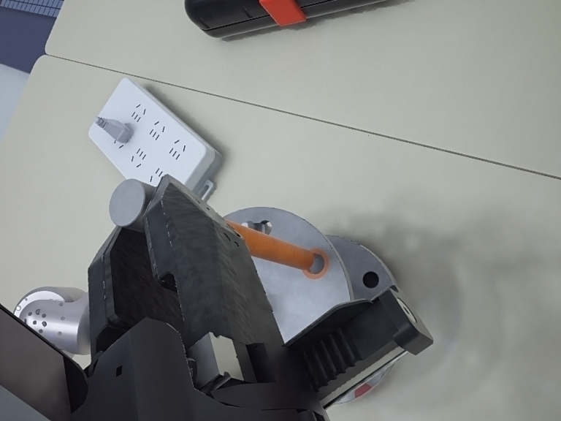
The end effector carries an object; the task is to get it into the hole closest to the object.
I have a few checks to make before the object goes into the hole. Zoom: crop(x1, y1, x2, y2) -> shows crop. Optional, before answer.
crop(260, 220, 360, 320)
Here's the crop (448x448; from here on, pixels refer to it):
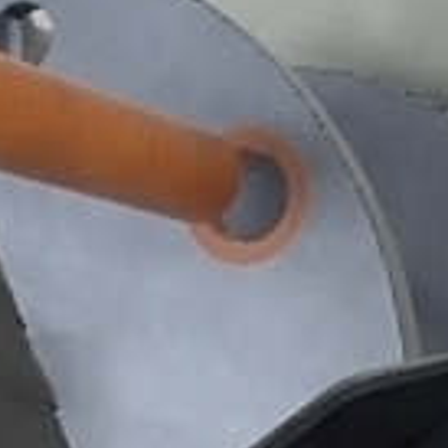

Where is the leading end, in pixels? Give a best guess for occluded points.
(211,181)

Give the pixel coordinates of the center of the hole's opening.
(244,195)

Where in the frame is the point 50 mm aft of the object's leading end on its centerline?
(12,117)

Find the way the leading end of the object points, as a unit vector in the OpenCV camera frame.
[0.48, 0.23, 0.85]

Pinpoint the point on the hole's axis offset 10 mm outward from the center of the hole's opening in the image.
(211,185)

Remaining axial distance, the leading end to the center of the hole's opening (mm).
4.7 mm

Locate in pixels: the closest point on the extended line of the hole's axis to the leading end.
(229,191)

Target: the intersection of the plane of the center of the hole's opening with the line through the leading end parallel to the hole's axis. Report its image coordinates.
(227,185)

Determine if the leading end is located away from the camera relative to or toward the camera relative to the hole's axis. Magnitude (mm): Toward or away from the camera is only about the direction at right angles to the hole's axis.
away, 2.8 mm

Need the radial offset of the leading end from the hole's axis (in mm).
2.9 mm
